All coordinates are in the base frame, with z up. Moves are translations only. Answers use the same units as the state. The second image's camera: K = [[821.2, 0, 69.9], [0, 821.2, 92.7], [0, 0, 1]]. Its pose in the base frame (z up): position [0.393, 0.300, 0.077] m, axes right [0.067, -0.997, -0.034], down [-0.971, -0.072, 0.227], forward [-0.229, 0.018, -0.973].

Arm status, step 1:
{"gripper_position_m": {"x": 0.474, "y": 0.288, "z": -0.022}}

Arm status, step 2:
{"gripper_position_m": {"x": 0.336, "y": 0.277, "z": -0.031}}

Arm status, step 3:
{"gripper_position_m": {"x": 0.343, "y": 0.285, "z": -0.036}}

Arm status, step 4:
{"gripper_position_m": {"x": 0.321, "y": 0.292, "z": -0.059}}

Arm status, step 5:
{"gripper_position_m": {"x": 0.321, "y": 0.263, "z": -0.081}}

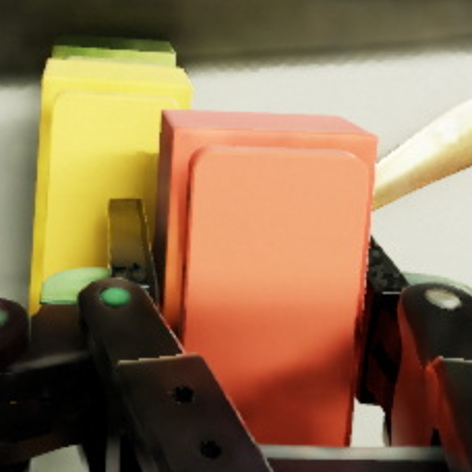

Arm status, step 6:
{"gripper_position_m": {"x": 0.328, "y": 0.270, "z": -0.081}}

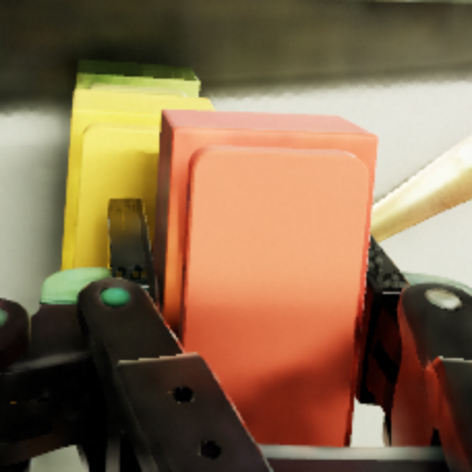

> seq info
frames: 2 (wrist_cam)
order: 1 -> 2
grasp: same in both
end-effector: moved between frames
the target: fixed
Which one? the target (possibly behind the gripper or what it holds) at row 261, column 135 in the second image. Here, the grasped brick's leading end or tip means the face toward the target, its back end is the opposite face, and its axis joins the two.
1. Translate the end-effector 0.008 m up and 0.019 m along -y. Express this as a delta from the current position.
{"x": 0.000, "y": -0.019, "z": 0.008}

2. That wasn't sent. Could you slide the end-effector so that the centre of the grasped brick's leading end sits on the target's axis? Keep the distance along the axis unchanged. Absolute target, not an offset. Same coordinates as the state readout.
{"x": 0.319, "y": 0.287, "z": -0.081}
